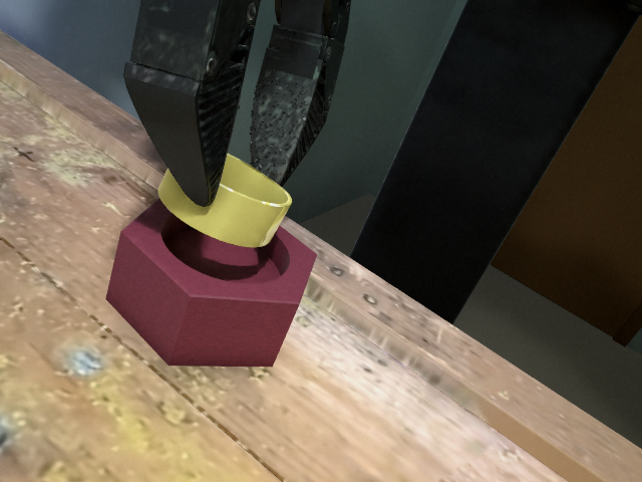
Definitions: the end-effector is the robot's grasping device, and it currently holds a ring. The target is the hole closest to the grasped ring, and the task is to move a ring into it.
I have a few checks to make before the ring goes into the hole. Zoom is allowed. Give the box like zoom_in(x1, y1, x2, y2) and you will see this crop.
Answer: zoom_in(50, 90, 310, 350)
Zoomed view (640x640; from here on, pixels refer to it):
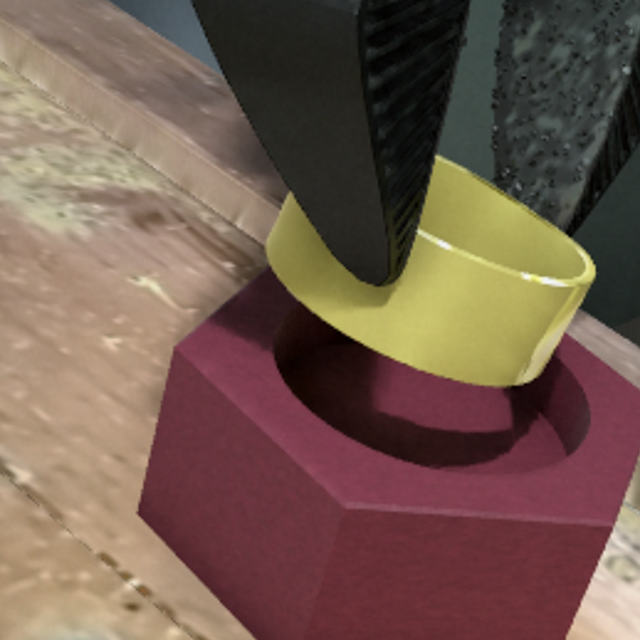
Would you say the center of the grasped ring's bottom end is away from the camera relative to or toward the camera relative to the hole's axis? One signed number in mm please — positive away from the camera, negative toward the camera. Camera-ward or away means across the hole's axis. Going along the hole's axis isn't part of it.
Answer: 3
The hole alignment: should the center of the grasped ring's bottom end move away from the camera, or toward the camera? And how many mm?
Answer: toward, 3 mm
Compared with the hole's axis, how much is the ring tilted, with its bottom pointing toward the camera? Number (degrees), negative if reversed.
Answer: 7.7
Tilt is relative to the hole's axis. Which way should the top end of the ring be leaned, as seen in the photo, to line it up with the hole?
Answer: Left
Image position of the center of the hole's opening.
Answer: (437, 375)
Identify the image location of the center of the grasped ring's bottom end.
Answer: (408, 305)
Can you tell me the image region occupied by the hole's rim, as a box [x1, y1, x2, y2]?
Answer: [272, 289, 590, 474]
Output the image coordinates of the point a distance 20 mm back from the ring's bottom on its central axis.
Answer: (459, 205)
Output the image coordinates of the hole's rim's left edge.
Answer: (276, 324)
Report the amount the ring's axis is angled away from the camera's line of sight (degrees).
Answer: 69.5°
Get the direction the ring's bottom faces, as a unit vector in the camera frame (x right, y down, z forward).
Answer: [-0.49, 0.82, 0.30]
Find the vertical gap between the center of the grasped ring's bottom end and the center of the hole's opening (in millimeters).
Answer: 10 mm
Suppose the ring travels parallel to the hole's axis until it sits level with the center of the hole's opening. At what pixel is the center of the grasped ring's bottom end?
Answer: (393, 353)
